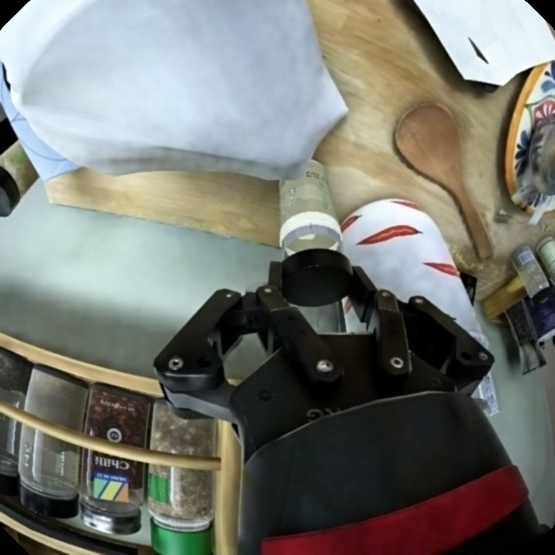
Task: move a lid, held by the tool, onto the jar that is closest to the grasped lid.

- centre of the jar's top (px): (312, 254)
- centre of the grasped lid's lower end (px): (314, 272)
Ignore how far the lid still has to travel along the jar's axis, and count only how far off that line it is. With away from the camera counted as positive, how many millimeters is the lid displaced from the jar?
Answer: -1.9 mm
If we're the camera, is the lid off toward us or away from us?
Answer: toward us
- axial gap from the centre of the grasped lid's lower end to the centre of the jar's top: 17.7 mm
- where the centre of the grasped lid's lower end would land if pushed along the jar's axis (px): (312, 252)
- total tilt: 0.6°
